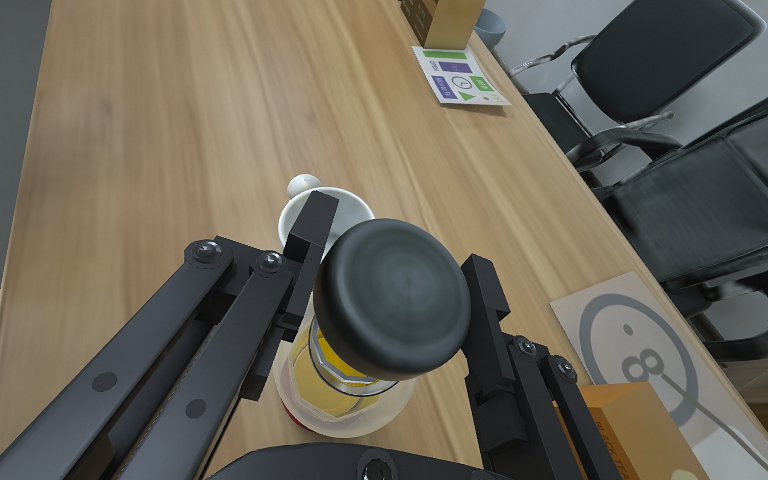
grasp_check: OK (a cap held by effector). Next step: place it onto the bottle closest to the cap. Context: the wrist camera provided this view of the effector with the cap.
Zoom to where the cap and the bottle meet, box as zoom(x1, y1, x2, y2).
zoom(240, 180, 490, 430)
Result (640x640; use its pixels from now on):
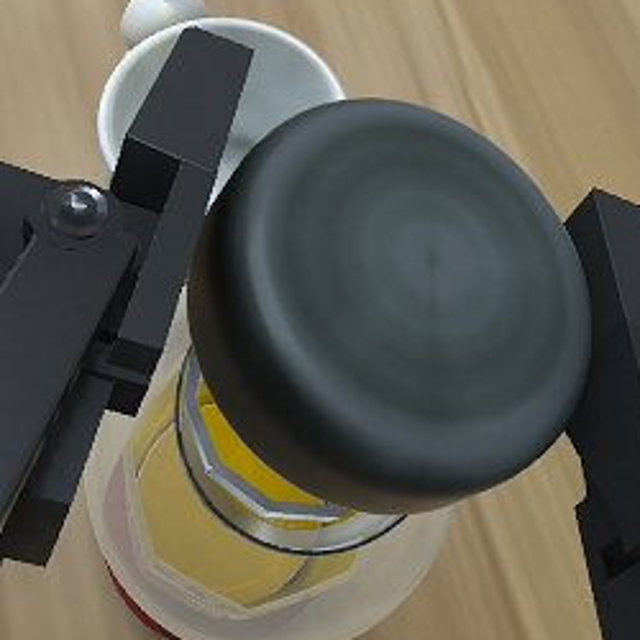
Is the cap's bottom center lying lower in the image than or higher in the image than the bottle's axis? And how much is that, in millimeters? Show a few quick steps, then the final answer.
Bottom at (375, 307), bottle at (317, 376)
Gap along the axis ≈ 27.8 mm
Pushed straight on, it lands at (332, 365)
Its miss has a component of 11.5 px up in the image
Scale that way ≈ 7.34 px/mm
Offset = 11.5 / 7.34 = 1.6 mm
Answer: Higher, 1.6 mm
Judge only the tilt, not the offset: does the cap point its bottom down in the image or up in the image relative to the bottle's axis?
Down
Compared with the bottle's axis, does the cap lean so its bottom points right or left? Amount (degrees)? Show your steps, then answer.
Bottom at (375, 307)
10 mm back along its center line: (419, 271)
If it were straight, that would be at (398, 277)
The difference has a component of 22.0 px right
At about 9.93 px/mm, that's 22.0 / 9.93 = 2.2 mm
Its back end leans asin(2.2 / 10) = 13° that way, so its bottom points left
Answer: Left, 13 degrees
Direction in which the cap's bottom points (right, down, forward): [-0.42, 0.51, 0.75]
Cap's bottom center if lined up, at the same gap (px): (357, 320)
